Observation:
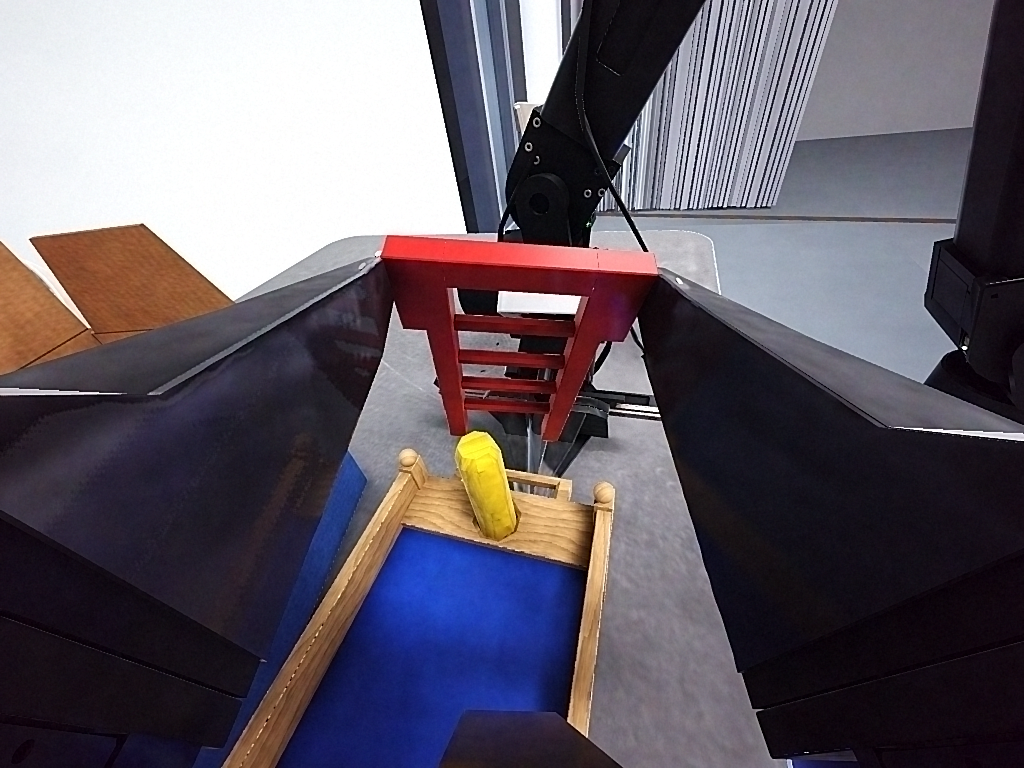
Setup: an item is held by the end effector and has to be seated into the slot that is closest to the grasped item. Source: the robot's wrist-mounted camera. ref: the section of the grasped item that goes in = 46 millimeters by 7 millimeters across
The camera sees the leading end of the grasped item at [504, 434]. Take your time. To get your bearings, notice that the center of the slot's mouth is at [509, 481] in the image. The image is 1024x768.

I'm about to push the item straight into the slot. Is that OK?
Not yet. Swing the item's rear end 6.3° left and 21.2° away from the camera, pivoting on its bottom. Roll it 13.9° clockwise, as seen from its rear end. Shift the item 2 mm left and 3 mm away from the camera. Then slide it straight in.

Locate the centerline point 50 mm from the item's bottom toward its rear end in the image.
[509, 377]

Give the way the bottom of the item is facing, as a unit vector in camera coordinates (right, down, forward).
[-0.05, 0.50, 0.87]

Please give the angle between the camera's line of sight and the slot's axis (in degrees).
35.5°

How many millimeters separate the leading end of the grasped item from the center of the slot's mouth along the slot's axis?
38 mm

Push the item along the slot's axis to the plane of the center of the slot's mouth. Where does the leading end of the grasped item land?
[514, 484]

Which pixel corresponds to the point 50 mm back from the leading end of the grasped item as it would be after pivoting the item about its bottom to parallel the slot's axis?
[484, 342]
